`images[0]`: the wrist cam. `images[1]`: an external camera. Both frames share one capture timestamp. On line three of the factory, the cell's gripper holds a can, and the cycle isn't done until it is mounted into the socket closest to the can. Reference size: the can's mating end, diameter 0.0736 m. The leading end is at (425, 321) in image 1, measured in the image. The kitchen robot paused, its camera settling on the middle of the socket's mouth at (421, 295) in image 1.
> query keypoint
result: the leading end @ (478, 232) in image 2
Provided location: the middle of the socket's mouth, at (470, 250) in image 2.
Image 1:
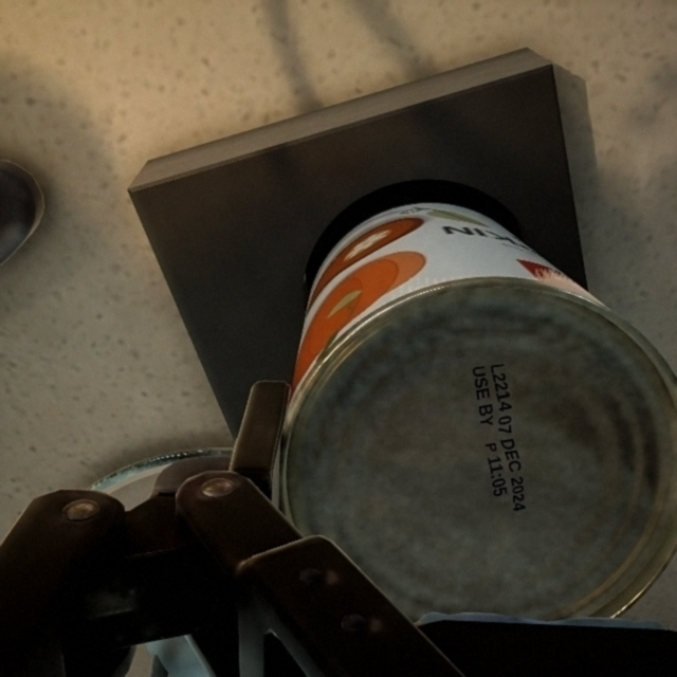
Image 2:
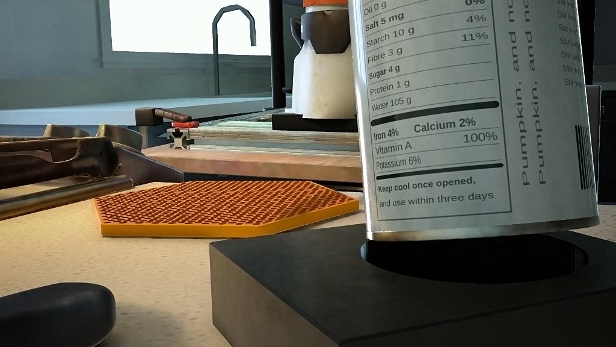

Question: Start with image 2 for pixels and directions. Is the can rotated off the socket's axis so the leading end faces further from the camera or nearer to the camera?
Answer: Nearer
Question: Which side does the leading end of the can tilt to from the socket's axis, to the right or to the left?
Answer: Right
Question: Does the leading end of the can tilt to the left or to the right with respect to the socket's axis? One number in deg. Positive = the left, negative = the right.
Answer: -5.4
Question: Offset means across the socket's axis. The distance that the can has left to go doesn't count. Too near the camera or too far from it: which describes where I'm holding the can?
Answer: Too near the camera.
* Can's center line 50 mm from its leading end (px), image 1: (445, 373)
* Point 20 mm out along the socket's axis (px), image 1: (428, 323)
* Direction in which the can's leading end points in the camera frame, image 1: [0.01, -0.28, 0.96]
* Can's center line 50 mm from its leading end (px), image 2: (465, 81)
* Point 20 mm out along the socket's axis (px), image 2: (470, 192)
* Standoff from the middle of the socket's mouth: 0.76 cm
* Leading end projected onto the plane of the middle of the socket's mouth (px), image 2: (478, 254)
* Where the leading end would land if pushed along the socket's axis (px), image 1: (423, 311)
